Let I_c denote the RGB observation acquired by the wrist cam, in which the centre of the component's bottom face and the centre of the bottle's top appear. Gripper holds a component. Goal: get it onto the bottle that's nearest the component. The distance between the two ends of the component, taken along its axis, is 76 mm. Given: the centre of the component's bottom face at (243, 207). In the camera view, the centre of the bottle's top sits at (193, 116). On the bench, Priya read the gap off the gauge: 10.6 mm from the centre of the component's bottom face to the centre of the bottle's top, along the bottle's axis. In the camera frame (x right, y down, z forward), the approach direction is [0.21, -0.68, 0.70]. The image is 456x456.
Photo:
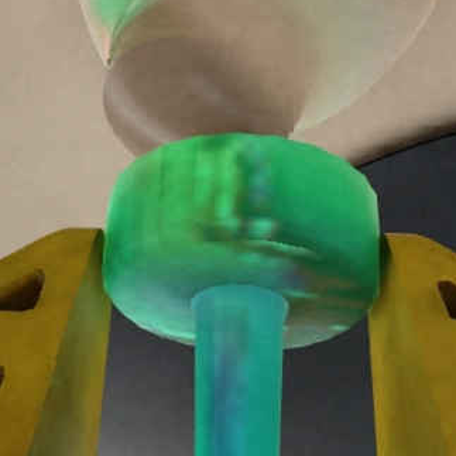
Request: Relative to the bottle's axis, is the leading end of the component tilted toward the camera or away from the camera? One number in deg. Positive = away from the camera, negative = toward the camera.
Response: -10
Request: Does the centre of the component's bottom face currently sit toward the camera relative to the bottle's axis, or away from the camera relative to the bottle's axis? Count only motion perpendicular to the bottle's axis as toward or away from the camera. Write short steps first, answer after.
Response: Leading end at (243, 207), bottle at (193, 116)
Gap along the axis ≈ 10.6 mm
Pushed straight on, it lands at (259, 149)
Its miss has a component of 11.5 px away from the camera
Scale that way ≈ 5.75 px/mm
Offset = 11.5 / 5.75 = 2.0 mm
Answer: Away
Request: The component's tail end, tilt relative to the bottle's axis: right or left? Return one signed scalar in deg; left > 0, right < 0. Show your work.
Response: Leading end at (243, 207)
20 mm back along its center line: (237, 366)
If it were straight, that would be at (206, 344)
The difference has a component of 38.1 px right
At about 9.47 px/mm, that's 38.1 / 9.47 = 4.0 mm
Its tail end leans asin(4.0 / 20) = 12° that way, so its leading end points left
Answer: -12
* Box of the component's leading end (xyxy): [110, 127, 377, 269]
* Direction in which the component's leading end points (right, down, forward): [0.04, -0.83, 0.56]
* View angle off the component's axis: 58°
